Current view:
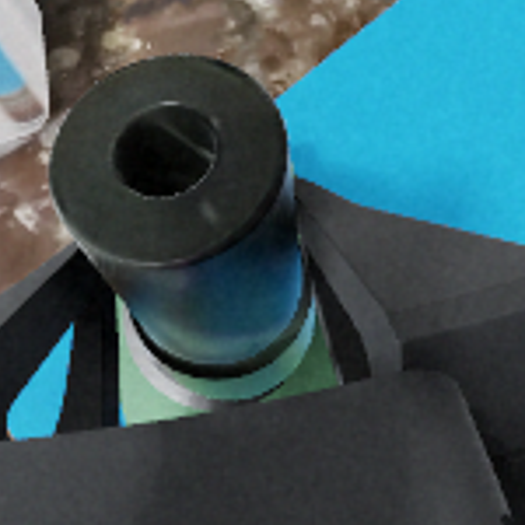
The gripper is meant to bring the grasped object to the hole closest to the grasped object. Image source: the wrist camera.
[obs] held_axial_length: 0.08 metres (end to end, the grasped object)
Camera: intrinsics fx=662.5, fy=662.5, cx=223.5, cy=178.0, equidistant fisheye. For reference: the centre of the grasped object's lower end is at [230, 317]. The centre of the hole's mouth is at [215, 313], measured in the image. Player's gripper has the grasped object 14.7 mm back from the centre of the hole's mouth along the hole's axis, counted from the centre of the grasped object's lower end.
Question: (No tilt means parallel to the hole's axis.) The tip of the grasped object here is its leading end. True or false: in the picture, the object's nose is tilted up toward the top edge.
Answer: False
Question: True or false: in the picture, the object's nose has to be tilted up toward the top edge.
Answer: True
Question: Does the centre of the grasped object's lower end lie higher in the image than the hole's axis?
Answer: no
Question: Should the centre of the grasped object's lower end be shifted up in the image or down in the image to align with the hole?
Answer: up
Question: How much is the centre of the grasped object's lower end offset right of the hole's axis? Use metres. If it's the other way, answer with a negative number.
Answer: 0.0054
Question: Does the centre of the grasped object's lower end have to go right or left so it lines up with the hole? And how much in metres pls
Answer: left, 0.0054 m
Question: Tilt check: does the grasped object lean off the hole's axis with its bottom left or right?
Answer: right
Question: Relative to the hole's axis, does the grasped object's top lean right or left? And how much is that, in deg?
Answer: left, 2°
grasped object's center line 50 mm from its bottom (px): [198, 233]
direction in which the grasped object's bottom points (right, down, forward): [0.13, 0.51, 0.85]
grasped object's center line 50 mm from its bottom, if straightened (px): [208, 278]
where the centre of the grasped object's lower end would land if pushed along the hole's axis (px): [234, 324]
